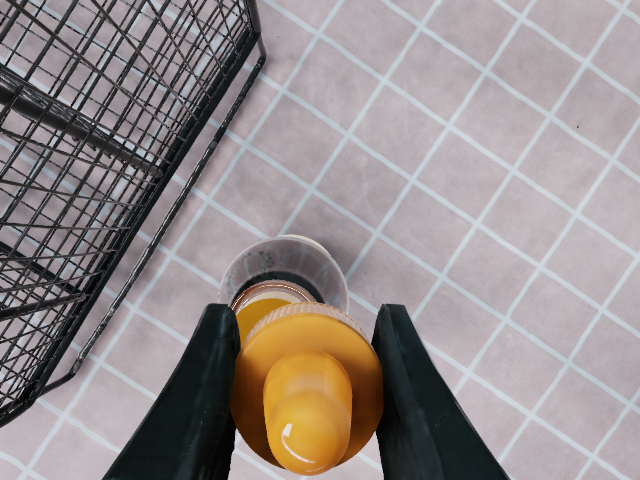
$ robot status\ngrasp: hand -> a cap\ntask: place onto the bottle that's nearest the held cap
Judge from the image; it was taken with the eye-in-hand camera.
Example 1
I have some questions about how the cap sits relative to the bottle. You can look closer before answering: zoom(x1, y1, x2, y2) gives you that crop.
zoom(150, 200, 430, 480)
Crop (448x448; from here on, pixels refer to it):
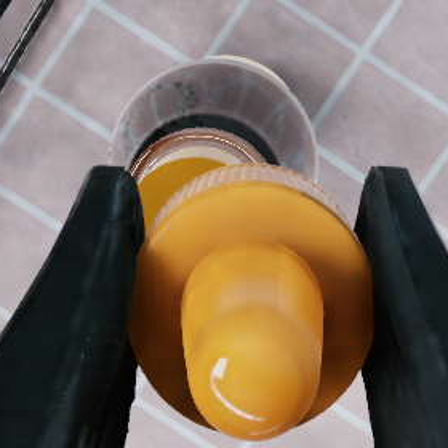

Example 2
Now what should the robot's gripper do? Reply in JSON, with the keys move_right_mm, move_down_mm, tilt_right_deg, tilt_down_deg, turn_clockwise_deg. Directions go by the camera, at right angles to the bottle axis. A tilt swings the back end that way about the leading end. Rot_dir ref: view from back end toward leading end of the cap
{"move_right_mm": -10.2, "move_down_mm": -0.1, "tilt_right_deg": 0, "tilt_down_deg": 5, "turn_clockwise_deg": 0}

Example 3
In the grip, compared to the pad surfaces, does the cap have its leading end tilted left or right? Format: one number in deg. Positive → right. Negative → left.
1
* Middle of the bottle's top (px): [194, 228]
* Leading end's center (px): [250, 274]
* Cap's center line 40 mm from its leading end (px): [251, 367]
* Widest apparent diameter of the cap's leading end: 225 px
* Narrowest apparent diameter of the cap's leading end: 220 px
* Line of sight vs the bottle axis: 15°
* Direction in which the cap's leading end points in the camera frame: [-0.03, 0.07, 1.00]

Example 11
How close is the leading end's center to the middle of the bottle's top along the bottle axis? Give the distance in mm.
Hard to tell when looking along the axis: about 20 to 35 mm. A look from the side would help.
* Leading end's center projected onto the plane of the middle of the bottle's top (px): [251, 229]
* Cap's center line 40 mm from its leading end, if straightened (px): [249, 409]
